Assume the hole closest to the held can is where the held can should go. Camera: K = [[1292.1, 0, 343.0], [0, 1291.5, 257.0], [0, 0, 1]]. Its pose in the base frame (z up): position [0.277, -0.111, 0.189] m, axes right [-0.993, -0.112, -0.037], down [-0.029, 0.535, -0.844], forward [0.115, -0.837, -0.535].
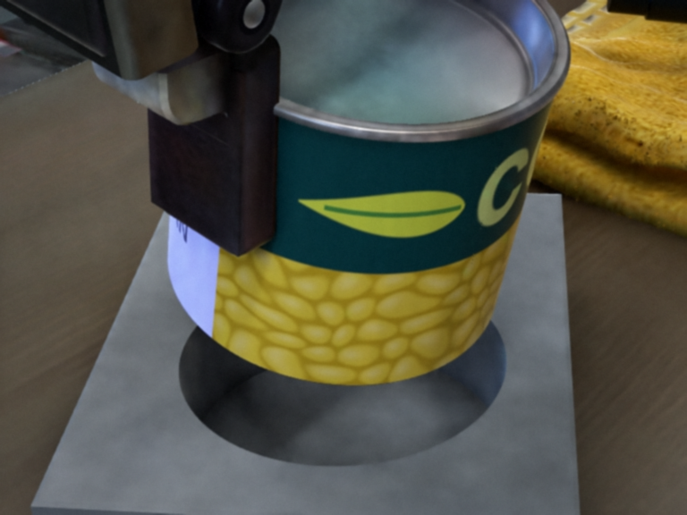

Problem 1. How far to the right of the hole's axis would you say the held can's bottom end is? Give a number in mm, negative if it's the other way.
-0.8
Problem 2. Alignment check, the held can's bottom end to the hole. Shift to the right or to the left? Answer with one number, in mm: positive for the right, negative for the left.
0.8
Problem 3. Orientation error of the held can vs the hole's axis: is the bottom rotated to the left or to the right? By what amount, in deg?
Left, 9°
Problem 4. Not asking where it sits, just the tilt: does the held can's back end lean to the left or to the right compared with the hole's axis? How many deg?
Right, 9°
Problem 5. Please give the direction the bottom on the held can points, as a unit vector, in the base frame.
[0.18, -0.13, -0.97]
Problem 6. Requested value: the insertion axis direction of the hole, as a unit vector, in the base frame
[0.00, 0.00, -1.00]
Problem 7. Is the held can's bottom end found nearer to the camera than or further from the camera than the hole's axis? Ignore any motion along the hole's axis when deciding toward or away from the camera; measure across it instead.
Nearer
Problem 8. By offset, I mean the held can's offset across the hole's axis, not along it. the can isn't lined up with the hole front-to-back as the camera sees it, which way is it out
forward, toward the camera
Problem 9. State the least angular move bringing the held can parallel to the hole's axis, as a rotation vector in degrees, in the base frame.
[8, 10, 0]
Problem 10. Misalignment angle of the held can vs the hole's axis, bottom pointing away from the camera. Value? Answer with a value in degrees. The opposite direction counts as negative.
9
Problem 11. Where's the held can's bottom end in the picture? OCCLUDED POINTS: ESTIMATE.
(333, 266)
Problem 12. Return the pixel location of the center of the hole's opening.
(342, 356)
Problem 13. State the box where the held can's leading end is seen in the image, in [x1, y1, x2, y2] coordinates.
[168, 165, 496, 387]
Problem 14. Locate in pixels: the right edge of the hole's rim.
(505, 348)
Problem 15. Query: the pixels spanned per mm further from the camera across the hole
2.9
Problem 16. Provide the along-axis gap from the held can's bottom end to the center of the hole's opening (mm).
25.3 mm
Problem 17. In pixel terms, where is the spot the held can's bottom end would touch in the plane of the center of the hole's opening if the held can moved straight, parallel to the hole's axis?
(339, 370)
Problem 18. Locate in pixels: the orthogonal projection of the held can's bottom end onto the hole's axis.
(337, 253)
